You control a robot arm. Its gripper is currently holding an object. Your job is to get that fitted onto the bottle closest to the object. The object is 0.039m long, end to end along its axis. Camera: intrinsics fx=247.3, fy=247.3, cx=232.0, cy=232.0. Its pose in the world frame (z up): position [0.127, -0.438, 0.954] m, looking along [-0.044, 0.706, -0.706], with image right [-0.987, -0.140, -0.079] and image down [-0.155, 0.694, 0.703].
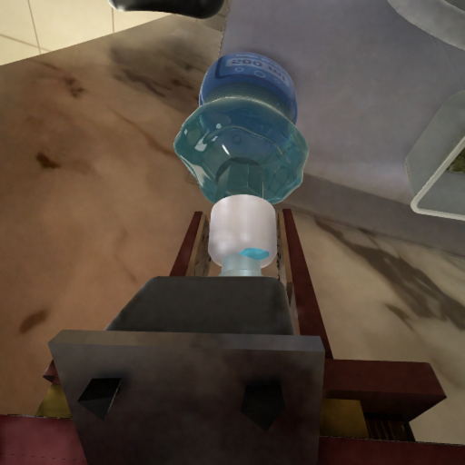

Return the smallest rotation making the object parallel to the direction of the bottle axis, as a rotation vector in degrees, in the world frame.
[13, 4, 0]

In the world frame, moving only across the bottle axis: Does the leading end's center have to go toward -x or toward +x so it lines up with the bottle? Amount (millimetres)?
2.1 mm +x

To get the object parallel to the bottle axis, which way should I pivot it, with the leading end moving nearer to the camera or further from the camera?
Further

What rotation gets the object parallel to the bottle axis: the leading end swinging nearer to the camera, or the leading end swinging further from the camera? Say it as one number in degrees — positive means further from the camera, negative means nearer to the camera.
13

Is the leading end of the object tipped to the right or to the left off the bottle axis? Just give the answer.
Left

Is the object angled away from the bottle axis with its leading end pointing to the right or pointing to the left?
Left

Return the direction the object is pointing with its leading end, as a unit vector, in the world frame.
[0.07, -0.22, -0.97]

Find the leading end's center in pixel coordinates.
x=243, y=215

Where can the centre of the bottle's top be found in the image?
x=239, y=205

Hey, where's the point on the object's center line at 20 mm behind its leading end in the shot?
x=242, y=252

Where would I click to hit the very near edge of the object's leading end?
x=245, y=194

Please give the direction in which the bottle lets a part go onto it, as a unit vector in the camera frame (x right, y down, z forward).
[0.08, -0.70, 0.71]

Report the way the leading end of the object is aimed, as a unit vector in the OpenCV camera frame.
[0.04, -0.85, 0.53]

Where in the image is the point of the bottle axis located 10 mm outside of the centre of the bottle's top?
x=238, y=218

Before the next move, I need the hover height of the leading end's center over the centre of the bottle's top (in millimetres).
7.5

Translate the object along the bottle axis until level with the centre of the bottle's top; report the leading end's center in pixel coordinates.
x=243, y=205
